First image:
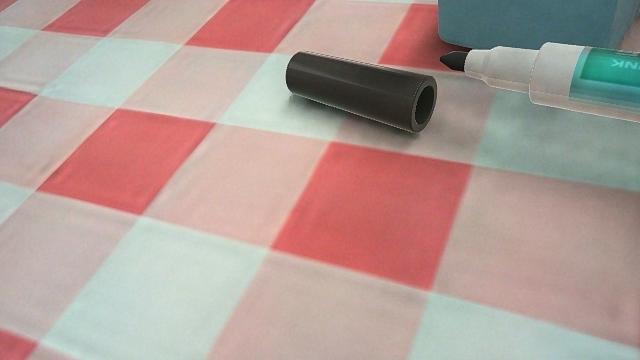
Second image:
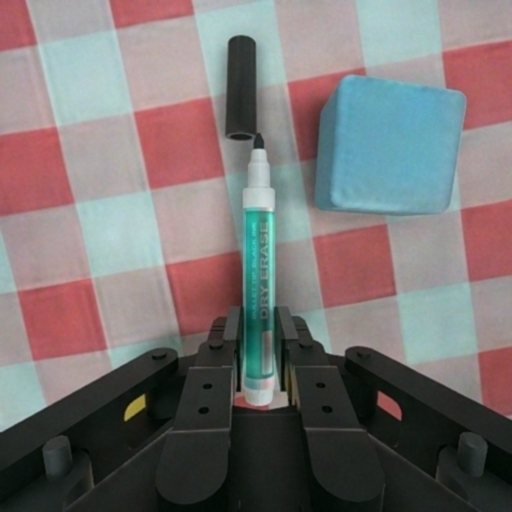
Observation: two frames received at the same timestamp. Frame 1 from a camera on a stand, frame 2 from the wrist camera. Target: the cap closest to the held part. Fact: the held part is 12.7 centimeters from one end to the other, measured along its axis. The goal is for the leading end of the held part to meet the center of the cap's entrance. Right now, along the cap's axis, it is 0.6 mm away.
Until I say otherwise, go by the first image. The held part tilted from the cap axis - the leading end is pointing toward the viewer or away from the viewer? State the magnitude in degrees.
2° away
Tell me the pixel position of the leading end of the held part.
(440, 58)
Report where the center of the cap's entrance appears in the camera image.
(424, 105)
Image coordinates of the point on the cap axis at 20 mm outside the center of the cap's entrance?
(494, 123)
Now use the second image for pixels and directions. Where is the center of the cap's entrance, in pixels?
(241, 137)
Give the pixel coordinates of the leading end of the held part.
(258, 133)
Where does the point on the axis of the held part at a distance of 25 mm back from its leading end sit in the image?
(258, 186)
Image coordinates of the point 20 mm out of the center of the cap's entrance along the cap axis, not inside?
(240, 177)
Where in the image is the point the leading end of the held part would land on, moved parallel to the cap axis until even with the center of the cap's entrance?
(258, 131)
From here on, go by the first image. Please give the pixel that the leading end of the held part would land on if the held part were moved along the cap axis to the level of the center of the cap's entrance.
(438, 58)
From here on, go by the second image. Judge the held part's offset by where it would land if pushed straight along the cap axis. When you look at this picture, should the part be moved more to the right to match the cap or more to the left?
left
